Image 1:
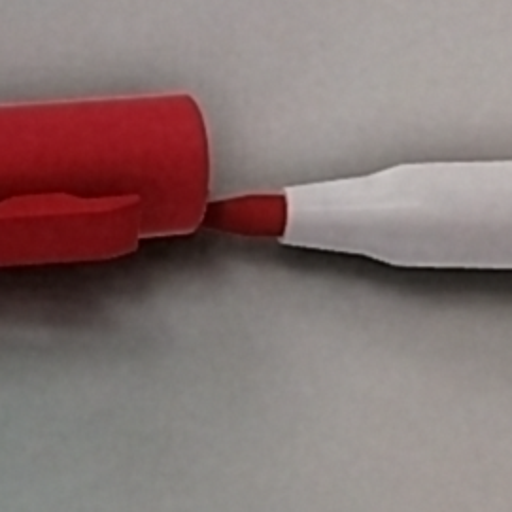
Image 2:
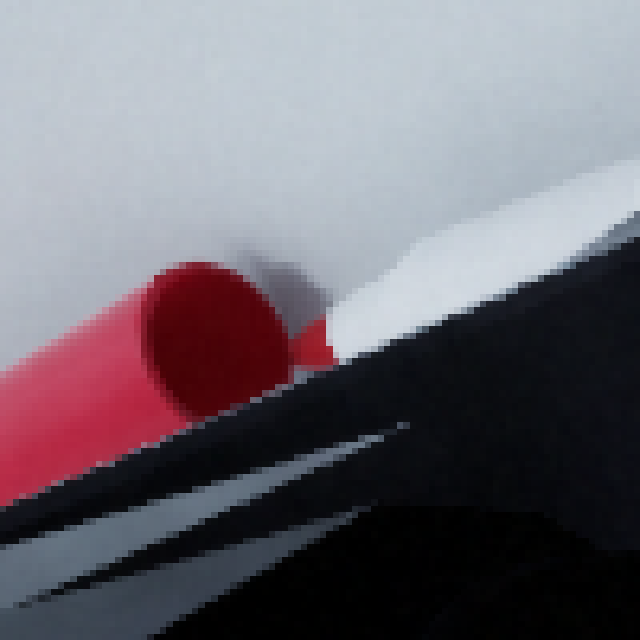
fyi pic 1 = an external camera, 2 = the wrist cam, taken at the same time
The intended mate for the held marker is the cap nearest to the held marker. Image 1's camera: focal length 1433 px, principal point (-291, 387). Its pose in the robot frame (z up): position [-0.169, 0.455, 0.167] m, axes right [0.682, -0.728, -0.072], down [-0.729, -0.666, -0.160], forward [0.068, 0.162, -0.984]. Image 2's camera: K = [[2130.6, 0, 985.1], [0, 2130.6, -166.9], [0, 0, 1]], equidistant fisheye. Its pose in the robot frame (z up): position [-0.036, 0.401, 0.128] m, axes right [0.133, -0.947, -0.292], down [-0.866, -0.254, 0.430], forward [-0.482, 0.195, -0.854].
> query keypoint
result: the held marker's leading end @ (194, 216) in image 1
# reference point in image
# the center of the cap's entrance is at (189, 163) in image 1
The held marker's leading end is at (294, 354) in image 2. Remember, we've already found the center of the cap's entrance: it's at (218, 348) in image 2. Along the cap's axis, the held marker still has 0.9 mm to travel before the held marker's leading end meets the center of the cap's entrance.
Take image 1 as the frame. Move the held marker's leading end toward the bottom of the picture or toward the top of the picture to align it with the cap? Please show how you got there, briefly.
Leading end at (194, 216), cap at (189, 163)
Gap along the axis ≈ 0.9 mm
Pushed straight in, it lands at (183, 216)
Its miss has a component of 53.2 px toward the bottom of the picture
Scale that way ≈ 12.71 px/mm
Offset = 53.2 / 12.71 = 4.2 mm
Answer: Up

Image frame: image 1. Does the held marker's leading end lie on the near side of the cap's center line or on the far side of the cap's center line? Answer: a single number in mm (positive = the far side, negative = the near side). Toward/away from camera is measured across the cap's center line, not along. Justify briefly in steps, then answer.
Image 1: leading end at (194, 216), cap at (189, 163)
Image 2: leading end at (294, 354), cap at (218, 348)
Let g be the gap along the axis, d the offset away from image 1's camera, and s the offset downward in image 1
s ≈ 4.2 mm
In image 1 it looks 0.3 mm out along the axis: 0.96 g - 0.27 d = 0.3
In image 2 it looks 3.7 mm out along the axis: 0.6 g + 0.7 d + 0.4 s = 3.7
Solving: g = 0.9 mm, d = 2.1 mm
Answer: 2.1

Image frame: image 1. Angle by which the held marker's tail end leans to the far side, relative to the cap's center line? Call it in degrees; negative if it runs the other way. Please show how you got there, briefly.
Leading end at (194, 216)
20 mm back along its center line: (461, 214)
If it were straight, that would be at (450, 195)
The difference has a component of 13.1 px to the near side
At about 6.01 px/mm, that's 13.1 / 6.01 = 2.2 mm
Its tail end leans asin(2.2 / 20) = 6° that way, so its leading end points to the far side
Answer: -6

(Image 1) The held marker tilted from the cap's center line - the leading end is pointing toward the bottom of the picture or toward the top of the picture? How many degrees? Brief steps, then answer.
Leading end at (194, 216)
20 mm back along its center line: (461, 214)
If it were straight, that would be at (450, 195)
The difference has a component of 19.3 px toward the bottom of the picture
At about 12.78 px/mm, that's 19.3 / 12.78 = 1.5 mm
Its tail end leans asin(1.5 / 20) = 4° that way, so its leading end points toward the top of the picture
Answer: 4° up
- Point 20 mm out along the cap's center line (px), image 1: (450, 141)
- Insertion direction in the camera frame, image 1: [-1.00, 0.07, 0.05]
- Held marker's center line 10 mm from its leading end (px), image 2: (393, 324)
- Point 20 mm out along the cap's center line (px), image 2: (416, 231)
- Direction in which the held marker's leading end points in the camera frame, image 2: [-0.78, 0.34, 0.53]
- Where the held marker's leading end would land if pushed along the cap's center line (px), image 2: (286, 359)
